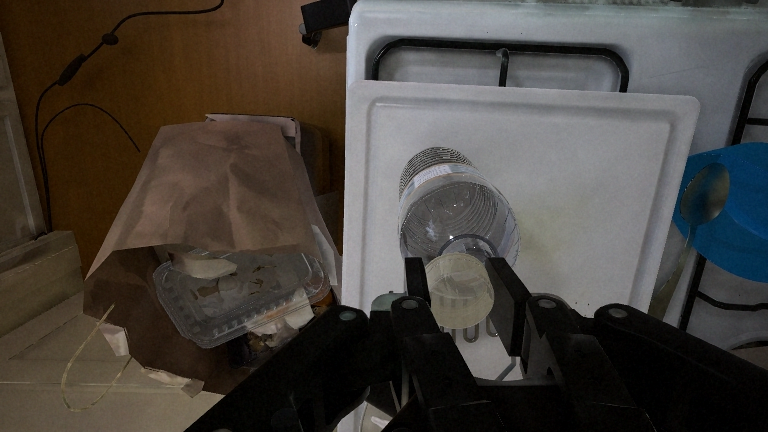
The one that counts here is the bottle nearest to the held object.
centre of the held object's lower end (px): [453, 282]
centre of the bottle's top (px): [471, 274]
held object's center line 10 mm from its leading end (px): [457, 296]
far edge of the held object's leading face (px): [462, 308]
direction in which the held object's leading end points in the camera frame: [0.00, -0.41, 0.91]
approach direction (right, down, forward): [0.05, -0.28, 0.96]
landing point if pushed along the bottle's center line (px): [451, 274]
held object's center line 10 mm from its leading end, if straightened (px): [456, 293]
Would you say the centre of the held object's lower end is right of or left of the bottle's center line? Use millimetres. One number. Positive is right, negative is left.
-7.9
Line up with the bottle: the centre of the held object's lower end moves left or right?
right
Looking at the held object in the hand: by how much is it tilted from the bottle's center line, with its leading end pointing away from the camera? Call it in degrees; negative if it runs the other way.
-9
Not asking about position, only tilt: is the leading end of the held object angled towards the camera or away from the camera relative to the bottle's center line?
towards
